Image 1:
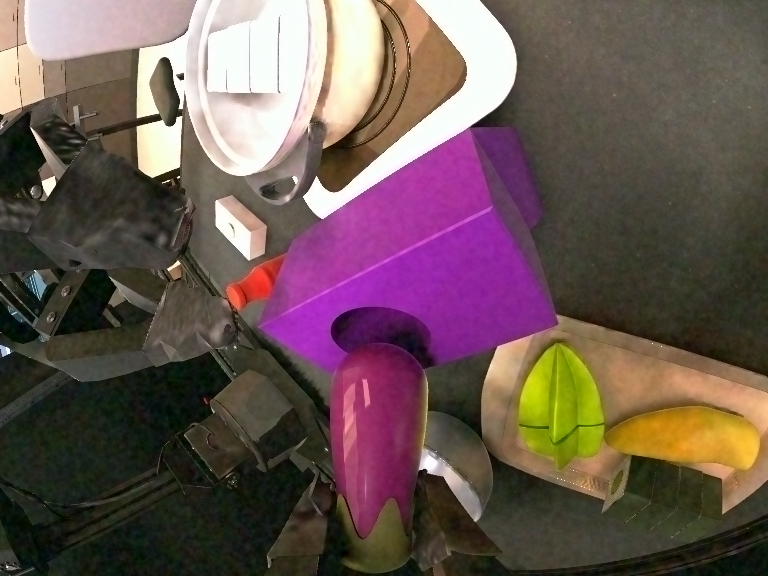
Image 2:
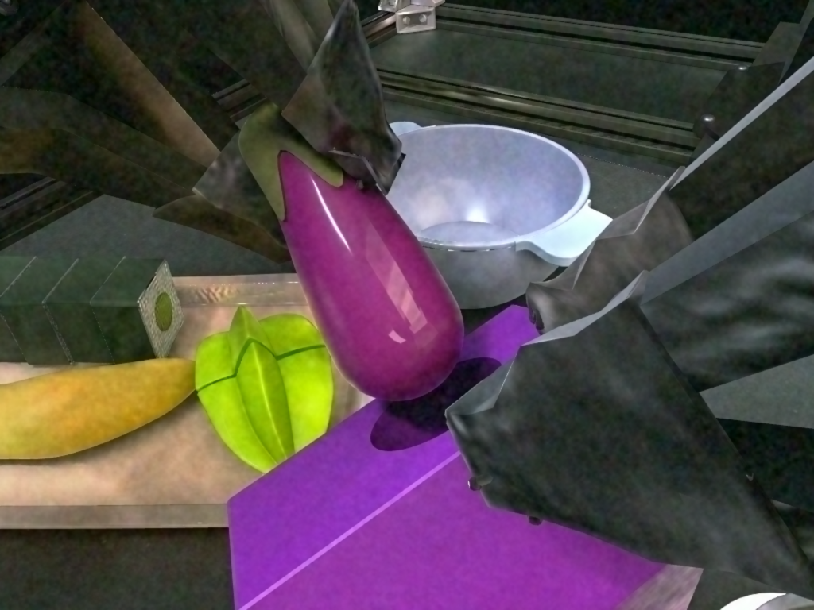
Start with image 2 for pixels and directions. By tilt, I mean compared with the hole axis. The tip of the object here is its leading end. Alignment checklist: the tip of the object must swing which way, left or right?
right

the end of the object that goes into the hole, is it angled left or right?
left

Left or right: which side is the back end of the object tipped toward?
Right

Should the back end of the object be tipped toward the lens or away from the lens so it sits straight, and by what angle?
Toward the lens, 12°

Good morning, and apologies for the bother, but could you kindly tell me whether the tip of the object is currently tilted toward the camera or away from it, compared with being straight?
Toward

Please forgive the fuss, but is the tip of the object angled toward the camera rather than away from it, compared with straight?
Yes
